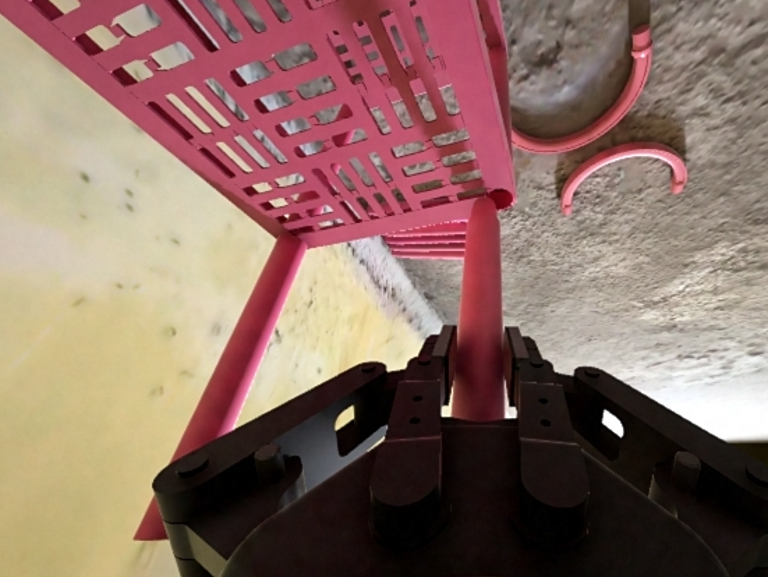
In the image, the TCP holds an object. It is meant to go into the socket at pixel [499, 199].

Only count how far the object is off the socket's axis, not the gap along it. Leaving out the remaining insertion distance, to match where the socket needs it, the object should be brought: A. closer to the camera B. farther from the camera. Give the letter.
A

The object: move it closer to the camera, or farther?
Closer

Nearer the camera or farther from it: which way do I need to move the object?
Nearer the camera.

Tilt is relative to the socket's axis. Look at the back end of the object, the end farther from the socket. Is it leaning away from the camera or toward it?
Toward it

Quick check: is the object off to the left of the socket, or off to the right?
It's off to the left.
